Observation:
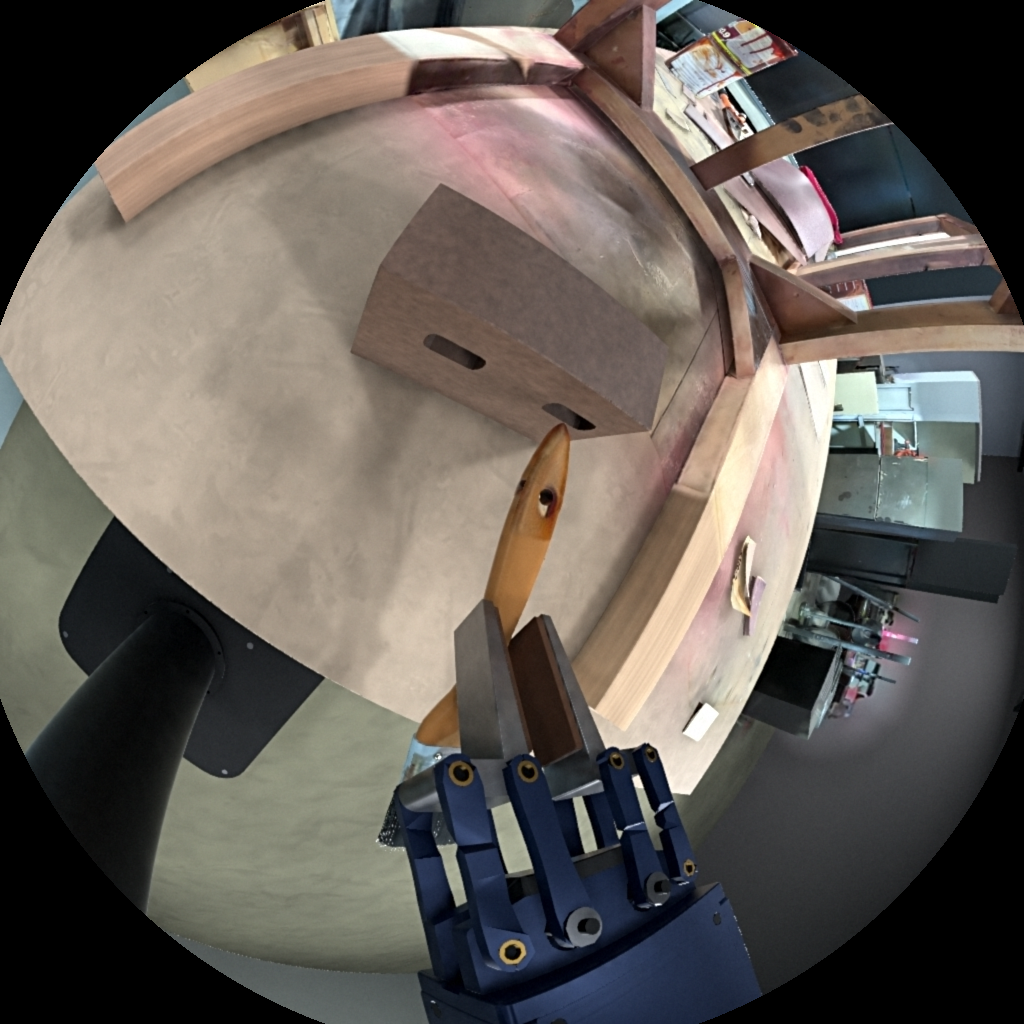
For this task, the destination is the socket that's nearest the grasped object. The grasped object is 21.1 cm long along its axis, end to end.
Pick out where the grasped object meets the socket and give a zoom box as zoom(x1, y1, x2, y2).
zoom(450, 310, 720, 580)
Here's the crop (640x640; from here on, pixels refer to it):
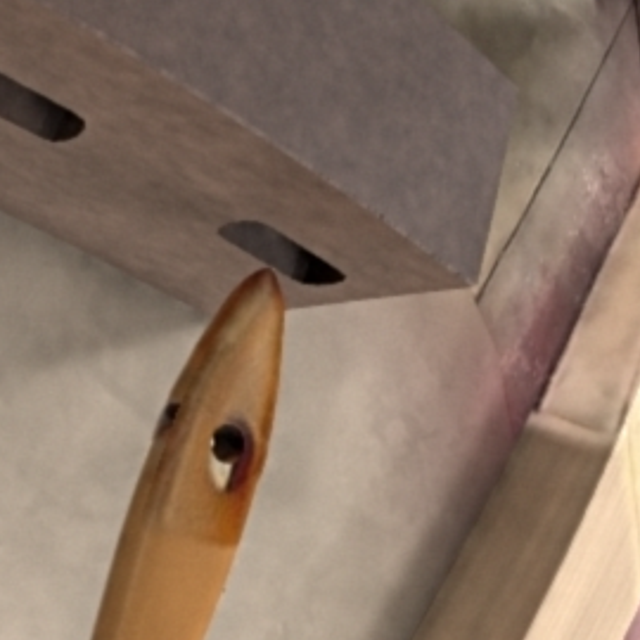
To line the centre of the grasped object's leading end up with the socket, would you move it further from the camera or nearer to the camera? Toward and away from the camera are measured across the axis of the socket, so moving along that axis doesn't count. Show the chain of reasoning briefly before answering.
Leading end at [267, 269], socket at [282, 254]
Gap along the axis ≈ 6.4 mm
Pushed straight in, it lands at [277, 237]
Its miss has a component of 14.8 px nearer to the camera
Scale that way ≈ 2.13 px/mm
Offset = 14.8 / 2.13 = 6.9 mm
Answer: further
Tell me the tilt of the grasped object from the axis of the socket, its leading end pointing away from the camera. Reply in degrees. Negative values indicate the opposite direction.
0
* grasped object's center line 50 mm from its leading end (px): [177, 546]
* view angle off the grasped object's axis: 69 deg
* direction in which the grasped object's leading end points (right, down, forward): [0.32, -0.94, 0.10]
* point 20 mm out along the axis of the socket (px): [250, 354]
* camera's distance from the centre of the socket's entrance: 16.4 cm
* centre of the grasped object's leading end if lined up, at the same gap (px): [272, 285]
